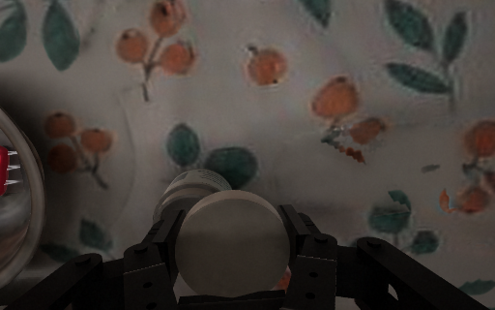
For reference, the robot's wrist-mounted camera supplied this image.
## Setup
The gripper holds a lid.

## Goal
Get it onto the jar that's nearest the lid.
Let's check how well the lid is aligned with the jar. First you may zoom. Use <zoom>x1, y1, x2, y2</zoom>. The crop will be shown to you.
<zoom>120, 70, 360, 310</zoom>
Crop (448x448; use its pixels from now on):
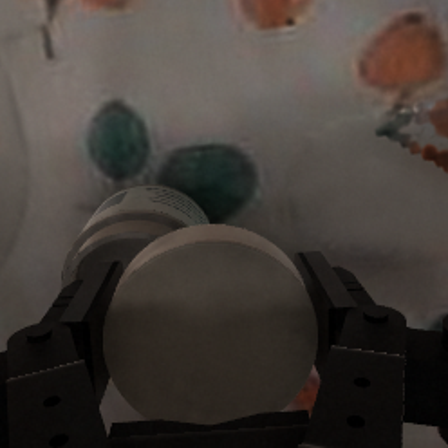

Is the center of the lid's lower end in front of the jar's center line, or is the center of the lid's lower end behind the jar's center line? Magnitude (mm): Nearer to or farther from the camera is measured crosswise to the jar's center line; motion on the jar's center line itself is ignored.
In front, 7.9 mm

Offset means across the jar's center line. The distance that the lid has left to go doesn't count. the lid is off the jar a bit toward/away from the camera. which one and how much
toward, 7.9 mm

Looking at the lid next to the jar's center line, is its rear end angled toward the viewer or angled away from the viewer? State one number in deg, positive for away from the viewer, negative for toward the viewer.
+0.1

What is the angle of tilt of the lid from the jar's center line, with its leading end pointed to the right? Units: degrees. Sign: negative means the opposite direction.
+0.2
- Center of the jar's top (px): x=133, y=301
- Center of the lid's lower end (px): x=211, y=318
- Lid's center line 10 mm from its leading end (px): x=211, y=338
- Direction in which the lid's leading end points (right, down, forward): [-0.05, -0.20, 0.98]
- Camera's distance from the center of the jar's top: 16.5 cm
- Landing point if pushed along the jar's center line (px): x=211, y=286
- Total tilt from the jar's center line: 0.2°
